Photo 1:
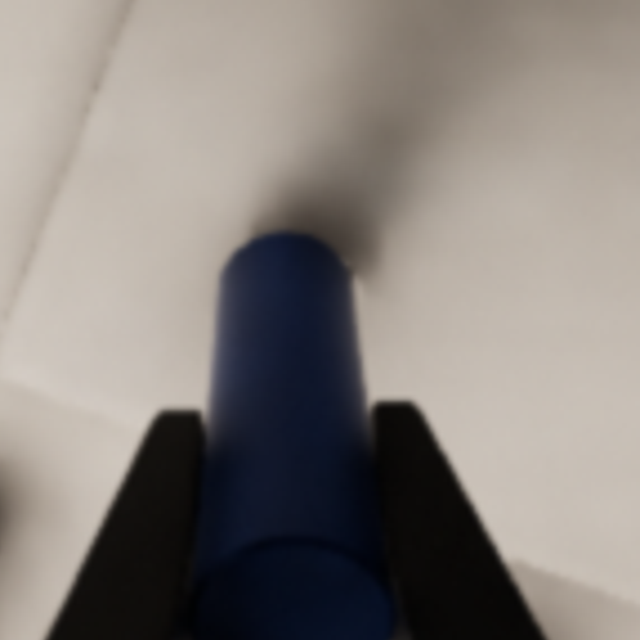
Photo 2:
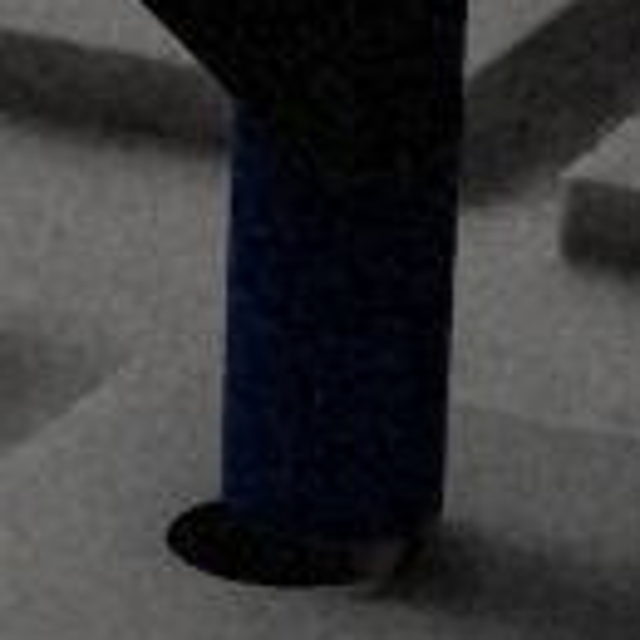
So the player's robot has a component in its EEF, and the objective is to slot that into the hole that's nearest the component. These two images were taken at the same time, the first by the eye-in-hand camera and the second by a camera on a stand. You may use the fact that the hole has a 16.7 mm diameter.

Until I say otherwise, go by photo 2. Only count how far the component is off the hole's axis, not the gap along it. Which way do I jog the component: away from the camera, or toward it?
toward
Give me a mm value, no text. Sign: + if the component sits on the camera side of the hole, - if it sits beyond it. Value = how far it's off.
-0.9
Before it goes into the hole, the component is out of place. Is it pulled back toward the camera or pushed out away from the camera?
Pushed out
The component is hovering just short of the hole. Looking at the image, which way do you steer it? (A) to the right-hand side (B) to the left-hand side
B
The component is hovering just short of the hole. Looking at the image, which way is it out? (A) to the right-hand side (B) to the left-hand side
A
